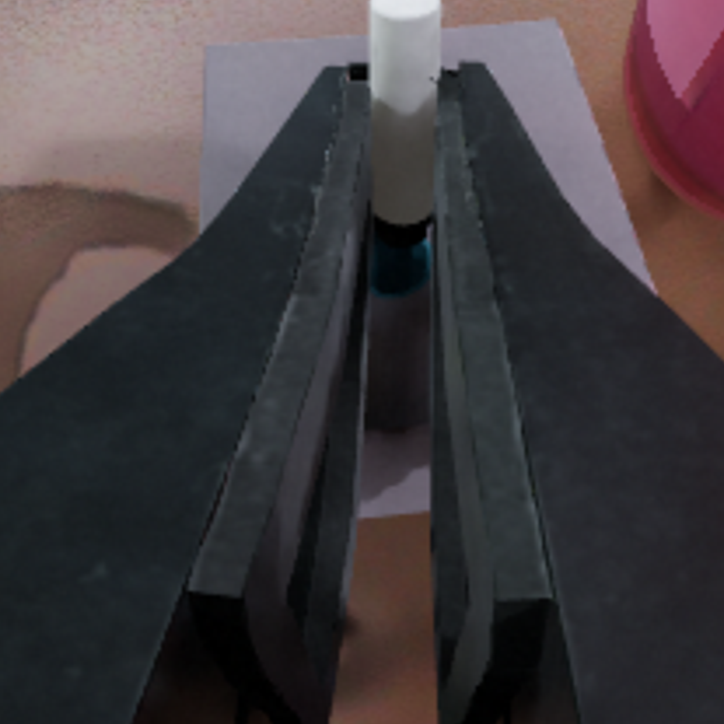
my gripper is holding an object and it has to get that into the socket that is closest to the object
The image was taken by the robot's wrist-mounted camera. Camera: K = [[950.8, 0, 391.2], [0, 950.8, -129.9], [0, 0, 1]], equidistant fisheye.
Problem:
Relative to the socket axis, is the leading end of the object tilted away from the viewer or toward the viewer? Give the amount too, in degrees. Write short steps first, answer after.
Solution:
Leading end at (400, 241)
20 mm back along its center line: (402, 90)
If it were straight, that would be at (404, 121)
The difference has a component of 34.3 px away from the viewer
At about 7.72 px/mm, that's 34.3 / 7.72 = 4.4 mm
Its back end leans asin(4.4 / 20) = 13° that way, so its leading end points toward the viewer
So: 13° toward
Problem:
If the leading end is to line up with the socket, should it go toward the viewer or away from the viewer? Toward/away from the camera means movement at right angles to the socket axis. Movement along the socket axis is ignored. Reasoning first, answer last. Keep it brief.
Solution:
Leading end at (400, 241), socket at (395, 262)
Gap along the axis ≈ 7.0 mm
Pushed straight in, it lands at (399, 275)
Its miss has a component of 12.9 px toward the viewer
Scale that way ≈ 7.19 px/mm
Offset = 12.9 / 7.19 = 1.8 mm
So: away
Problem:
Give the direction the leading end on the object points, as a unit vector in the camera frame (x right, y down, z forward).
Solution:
[0.00, 0.94, 0.35]
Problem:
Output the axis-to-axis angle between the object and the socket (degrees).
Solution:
13
